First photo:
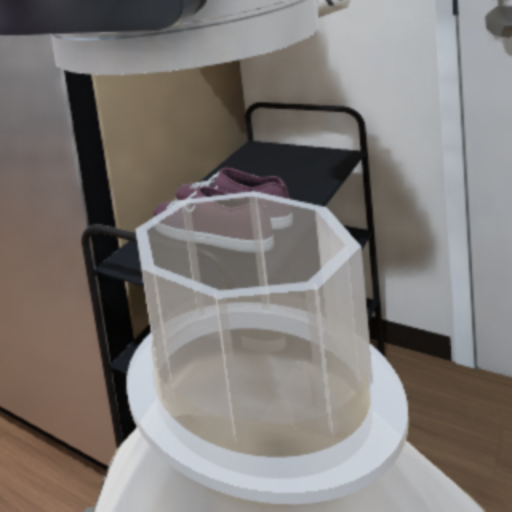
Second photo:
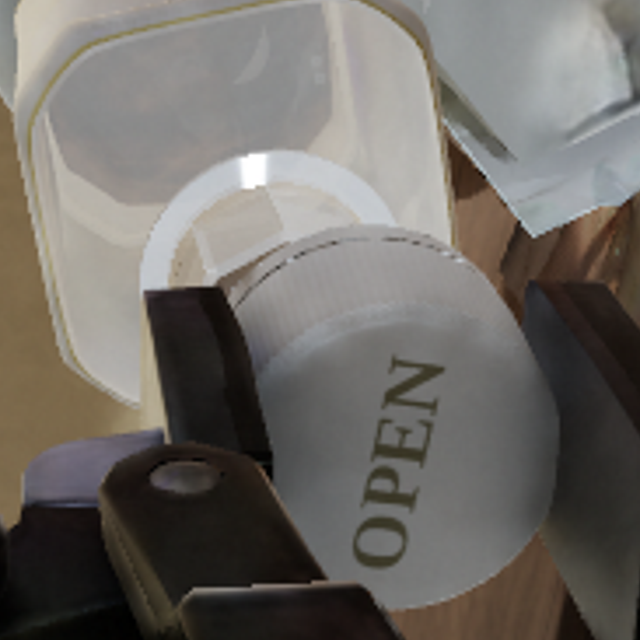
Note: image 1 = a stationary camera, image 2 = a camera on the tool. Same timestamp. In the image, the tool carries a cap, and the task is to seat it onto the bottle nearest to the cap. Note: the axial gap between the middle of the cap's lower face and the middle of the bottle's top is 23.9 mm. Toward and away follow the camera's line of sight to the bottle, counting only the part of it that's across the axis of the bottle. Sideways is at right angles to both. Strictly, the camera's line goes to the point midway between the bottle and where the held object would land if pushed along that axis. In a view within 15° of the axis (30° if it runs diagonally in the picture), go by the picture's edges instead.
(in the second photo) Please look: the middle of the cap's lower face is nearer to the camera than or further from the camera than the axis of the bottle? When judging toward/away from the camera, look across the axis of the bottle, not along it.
nearer

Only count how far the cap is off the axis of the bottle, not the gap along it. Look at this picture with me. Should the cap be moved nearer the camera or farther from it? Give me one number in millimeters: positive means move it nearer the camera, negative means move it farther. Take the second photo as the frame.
-4 mm

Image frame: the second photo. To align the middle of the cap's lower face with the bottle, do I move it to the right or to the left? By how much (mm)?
4 mm left

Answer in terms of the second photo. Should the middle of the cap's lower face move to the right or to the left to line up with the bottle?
left
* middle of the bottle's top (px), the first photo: [238, 236]
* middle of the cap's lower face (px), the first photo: [179, 42]
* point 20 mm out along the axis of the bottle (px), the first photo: [218, 77]
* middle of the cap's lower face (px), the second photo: [358, 374]
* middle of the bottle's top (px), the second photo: [296, 338]
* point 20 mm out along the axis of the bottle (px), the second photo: [325, 407]
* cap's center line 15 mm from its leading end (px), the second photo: [385, 434]
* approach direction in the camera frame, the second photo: [0.00, -0.31, 0.95]
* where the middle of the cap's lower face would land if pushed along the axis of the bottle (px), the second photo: [319, 295]
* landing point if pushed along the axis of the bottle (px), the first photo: [204, 222]
